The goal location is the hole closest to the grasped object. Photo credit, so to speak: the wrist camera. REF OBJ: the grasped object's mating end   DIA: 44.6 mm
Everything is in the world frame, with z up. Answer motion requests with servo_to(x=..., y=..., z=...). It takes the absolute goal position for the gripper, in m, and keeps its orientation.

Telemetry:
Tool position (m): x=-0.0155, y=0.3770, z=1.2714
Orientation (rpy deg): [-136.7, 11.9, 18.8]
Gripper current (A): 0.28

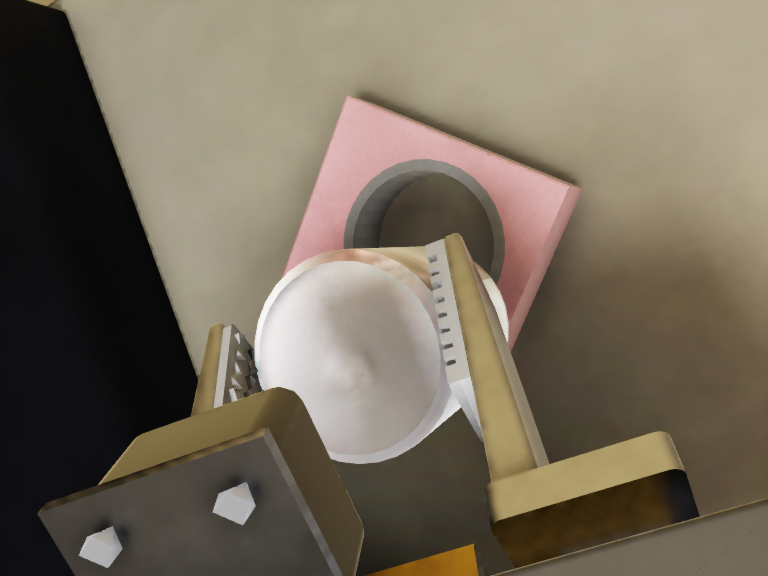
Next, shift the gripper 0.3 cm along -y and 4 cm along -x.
servo_to(x=-0.0555, y=0.3740, z=1.2714)
